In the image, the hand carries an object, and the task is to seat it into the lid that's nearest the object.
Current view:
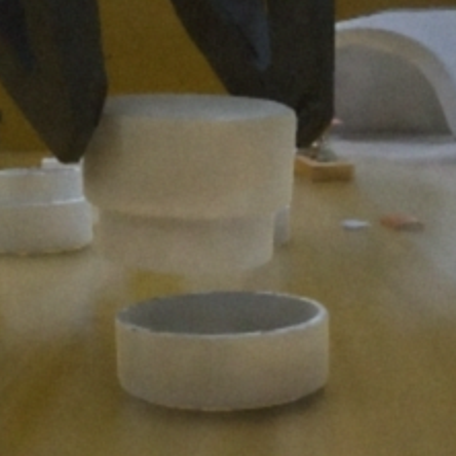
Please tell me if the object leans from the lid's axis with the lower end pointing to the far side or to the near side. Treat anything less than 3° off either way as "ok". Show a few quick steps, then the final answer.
If it were straight, the object would be seen about 81° from end-on
It's seen about 76° from end-on
Its upper end leans 81 - 76 = 5° to the near side, so its lower end points to the far side
=> Far side

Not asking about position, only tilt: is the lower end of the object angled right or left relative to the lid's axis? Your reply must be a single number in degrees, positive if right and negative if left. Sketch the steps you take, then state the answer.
Lower end at [184, 250]
20 mm back along its center line: [188, 129]
If it were straight, that would be at [180, 128]
The difference has a component of 8.3 px right
At about 6.2 px/mm, that's 8.3 / 6.2 = 1.3 mm
Its upper end leans asin(1.3 / 20) = 4° that way, so its lower end points left
=> -4

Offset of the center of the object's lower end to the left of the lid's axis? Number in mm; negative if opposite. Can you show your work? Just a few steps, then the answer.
Lower end at [184, 250], lid at [220, 311]
Gap along the axis ≈ 8.7 mm
Pushed straight in, it lands at [186, 301]
Its miss has a component of 33.8 px left
Scale that way ≈ 6.12 px/mm
Offset = 33.8 / 6.12 = 5.5 mm
=> 5.5

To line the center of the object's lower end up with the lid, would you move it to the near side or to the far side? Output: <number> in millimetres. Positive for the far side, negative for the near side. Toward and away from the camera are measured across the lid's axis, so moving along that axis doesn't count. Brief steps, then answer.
Lower end at [184, 250], lid at [220, 311]
Gap along the axis ≈ 8.7 mm
Pushed straight in, it lands at [186, 301]
Its miss has a component of 10.7 px to the far side
Scale that way ≈ 1.28 px/mm
Offset = 10.7 / 1.28 = 8.4 mm
=> -8.4
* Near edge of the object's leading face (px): [183, 274]
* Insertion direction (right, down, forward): [0.04, 0.98, 0.19]
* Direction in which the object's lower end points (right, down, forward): [-0.02, 0.96, 0.29]
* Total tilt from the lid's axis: 7°
